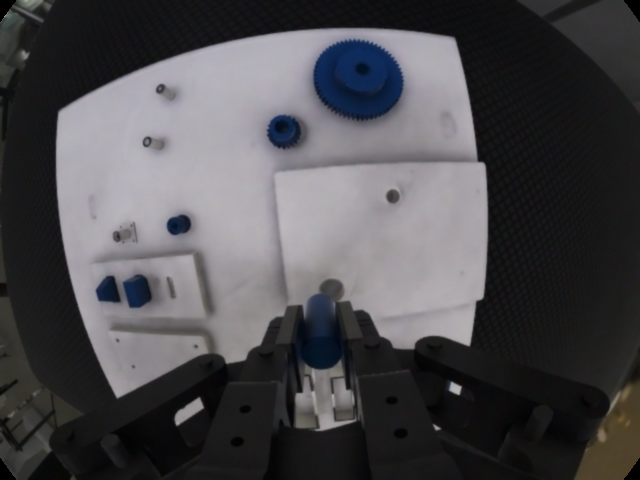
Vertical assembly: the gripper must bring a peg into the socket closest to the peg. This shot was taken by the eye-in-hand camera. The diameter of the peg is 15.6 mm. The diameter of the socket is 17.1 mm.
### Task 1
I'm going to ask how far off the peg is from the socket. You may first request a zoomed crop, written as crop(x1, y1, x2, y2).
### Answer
crop(250, 260, 390, 400)
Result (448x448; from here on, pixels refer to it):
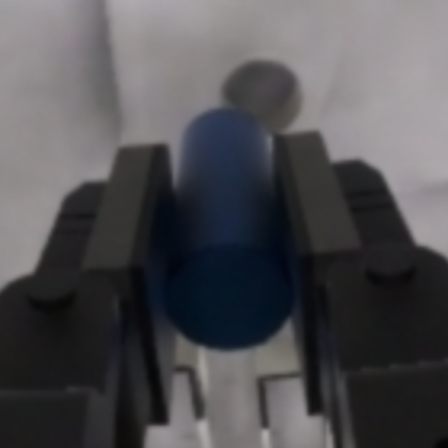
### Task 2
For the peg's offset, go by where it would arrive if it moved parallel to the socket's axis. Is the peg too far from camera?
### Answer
No
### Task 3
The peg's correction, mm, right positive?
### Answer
7.9 mm
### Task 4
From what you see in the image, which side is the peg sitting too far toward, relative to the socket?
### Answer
The left
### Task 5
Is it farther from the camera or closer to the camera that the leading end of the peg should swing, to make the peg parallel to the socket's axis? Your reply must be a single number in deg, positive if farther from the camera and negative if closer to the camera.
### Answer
-2
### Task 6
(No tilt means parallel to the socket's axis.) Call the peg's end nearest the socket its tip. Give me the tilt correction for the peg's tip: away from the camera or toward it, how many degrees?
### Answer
Toward the camera, 2°
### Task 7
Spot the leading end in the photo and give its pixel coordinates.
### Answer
(224, 149)
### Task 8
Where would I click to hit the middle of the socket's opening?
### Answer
(261, 99)
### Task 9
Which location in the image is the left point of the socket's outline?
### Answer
(220, 103)
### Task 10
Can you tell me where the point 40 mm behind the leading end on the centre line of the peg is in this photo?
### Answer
(227, 264)
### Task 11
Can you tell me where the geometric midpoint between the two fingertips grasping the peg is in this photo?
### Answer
(225, 221)
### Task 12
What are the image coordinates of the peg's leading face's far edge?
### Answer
(229, 189)
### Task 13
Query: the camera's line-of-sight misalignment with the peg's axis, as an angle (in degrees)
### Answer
22°
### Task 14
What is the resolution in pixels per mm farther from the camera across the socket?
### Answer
4.4
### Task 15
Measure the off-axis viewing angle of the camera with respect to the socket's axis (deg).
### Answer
21°
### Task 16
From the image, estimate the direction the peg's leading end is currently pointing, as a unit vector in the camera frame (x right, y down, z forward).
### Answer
[-0.01, -0.14, 0.99]
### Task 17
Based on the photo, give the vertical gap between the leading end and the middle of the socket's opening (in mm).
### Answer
32.7 mm
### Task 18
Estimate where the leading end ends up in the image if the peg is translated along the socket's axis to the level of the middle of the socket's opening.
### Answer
(221, 85)
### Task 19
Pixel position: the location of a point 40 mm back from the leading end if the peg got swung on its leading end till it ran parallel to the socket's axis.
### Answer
(230, 273)
